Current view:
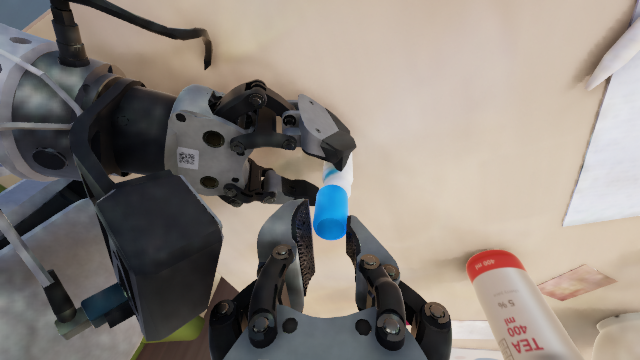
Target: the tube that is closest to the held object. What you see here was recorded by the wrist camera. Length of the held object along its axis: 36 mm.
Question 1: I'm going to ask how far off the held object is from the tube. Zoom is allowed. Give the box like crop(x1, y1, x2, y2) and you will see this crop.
crop(270, 150, 370, 250)
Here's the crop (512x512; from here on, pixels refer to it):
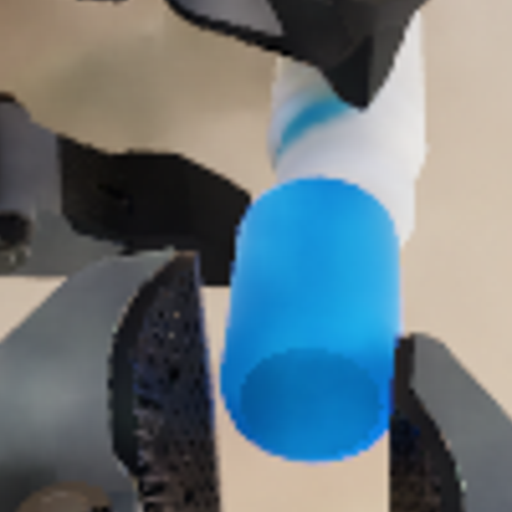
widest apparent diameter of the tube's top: 143 px
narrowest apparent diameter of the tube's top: 107 px
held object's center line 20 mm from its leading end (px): [314, 325]
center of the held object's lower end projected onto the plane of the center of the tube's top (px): [319, 232]
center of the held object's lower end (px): [318, 244]
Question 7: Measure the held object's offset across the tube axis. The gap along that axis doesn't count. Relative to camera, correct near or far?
Near
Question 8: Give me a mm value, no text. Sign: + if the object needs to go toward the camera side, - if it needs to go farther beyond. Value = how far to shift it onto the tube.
3
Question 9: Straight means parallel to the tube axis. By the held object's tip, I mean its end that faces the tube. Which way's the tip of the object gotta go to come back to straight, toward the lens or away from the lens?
Toward
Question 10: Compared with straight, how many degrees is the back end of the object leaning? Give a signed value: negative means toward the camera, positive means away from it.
-8°
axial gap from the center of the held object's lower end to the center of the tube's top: 3 mm
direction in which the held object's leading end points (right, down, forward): [0.07, -0.50, 0.86]
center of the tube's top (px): [342, 220]
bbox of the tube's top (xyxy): [271, 164, 414, 271]
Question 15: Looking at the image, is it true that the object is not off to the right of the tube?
Yes
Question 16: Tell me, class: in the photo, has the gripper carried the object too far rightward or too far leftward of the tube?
It has carried it too far leftward.
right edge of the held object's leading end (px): [399, 248]
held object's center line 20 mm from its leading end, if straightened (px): [312, 340]
